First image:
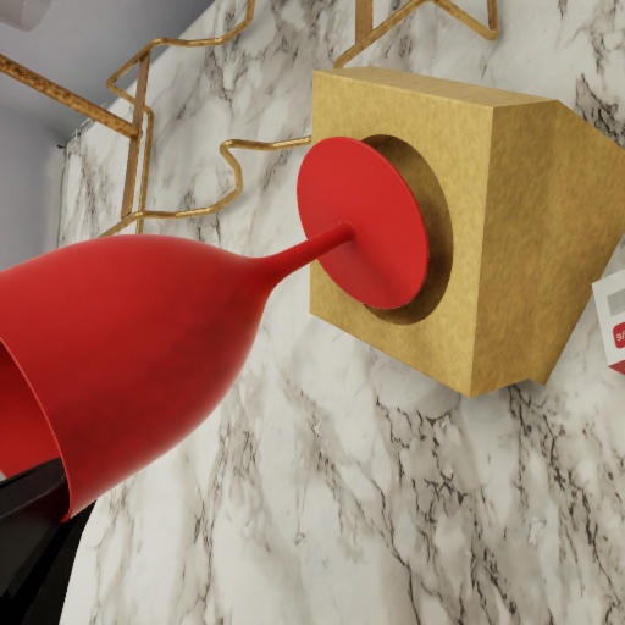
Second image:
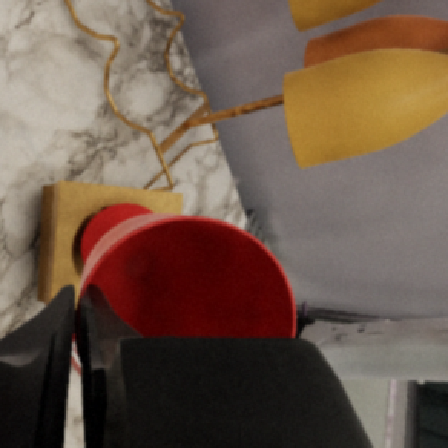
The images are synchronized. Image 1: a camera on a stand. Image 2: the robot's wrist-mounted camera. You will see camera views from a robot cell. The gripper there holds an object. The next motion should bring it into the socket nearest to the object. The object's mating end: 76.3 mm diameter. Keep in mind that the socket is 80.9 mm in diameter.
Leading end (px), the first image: (360, 224)
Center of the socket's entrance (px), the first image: (387, 231)
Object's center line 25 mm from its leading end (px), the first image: (317, 246)
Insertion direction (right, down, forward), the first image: [0.82, -0.20, 0.54]
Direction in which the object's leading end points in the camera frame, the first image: [0.73, -0.41, 0.55]
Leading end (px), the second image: (125, 247)
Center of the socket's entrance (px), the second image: (116, 251)
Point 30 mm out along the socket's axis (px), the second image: (128, 254)
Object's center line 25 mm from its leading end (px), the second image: (130, 253)
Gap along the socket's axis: 1.10 cm
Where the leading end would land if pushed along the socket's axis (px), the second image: (121, 246)
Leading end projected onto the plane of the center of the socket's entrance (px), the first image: (381, 220)
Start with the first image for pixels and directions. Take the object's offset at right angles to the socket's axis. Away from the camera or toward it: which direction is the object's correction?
Toward the camera.
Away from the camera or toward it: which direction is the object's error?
Away from the camera.
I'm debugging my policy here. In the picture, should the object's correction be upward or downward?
Downward
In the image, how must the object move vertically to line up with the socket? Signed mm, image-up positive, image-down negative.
-5.1 mm
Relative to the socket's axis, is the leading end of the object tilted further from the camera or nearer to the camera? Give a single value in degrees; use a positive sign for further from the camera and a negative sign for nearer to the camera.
3
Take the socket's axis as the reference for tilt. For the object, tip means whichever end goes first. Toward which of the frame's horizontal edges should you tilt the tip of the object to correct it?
Toward the bottom edge
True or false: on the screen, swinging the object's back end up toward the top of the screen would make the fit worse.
False
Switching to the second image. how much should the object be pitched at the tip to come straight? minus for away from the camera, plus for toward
+10°
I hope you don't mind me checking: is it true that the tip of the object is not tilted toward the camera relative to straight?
Yes
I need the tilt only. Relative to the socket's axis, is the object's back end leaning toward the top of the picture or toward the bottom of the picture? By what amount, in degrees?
9° down
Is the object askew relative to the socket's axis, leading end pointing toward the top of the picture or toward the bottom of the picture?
Up
